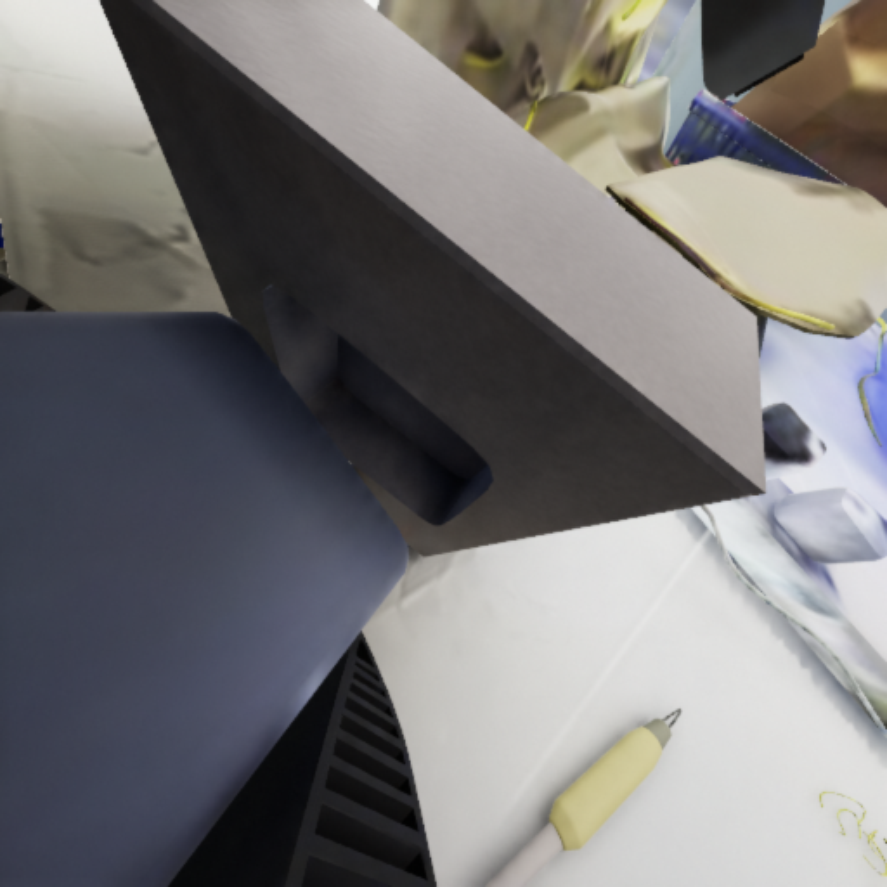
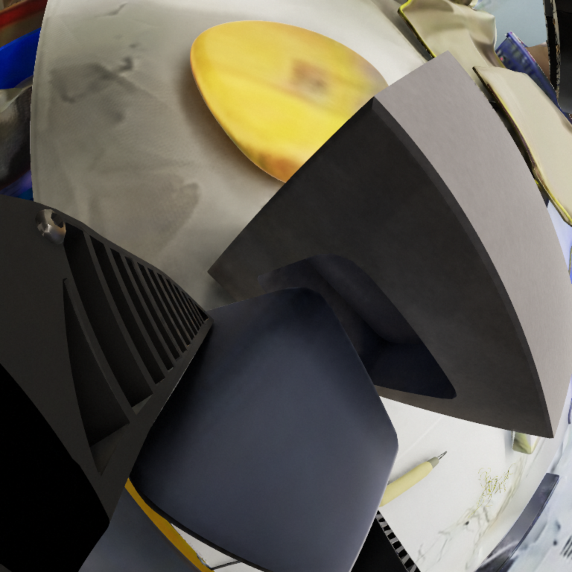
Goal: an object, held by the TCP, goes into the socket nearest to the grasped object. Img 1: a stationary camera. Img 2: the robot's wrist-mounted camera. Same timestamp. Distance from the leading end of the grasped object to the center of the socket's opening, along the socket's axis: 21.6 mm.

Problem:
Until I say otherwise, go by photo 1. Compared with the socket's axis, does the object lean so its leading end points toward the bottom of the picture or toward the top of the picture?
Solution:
down
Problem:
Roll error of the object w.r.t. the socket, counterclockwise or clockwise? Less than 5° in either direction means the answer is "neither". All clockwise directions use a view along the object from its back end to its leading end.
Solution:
clockwise
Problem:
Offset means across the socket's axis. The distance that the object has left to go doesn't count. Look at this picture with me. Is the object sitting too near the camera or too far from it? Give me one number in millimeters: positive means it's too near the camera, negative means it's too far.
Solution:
-4.0 mm
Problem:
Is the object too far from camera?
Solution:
Yes
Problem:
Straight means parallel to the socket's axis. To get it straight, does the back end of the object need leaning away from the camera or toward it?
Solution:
Away from the camera
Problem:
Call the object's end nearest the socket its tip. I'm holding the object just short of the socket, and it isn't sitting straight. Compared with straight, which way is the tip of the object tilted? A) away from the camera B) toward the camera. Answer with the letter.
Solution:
A
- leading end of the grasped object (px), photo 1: (292, 488)
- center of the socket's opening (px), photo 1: (370, 438)
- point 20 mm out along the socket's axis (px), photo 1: (313, 494)
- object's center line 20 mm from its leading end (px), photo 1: (195, 543)
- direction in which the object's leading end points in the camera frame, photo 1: [0.48, -0.38, 0.79]
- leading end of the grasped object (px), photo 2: (296, 383)
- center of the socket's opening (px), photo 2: (353, 339)
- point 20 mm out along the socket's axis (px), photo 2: (316, 391)
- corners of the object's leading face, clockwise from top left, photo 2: (191, 314), (315, 271), (413, 447), (287, 432)
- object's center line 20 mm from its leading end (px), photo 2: (259, 436)
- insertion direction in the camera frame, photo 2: [0.61, -0.72, 0.34]
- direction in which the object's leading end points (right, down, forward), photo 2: [0.51, -0.53, 0.68]
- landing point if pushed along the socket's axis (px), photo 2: (338, 328)
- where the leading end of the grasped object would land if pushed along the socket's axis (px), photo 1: (354, 430)
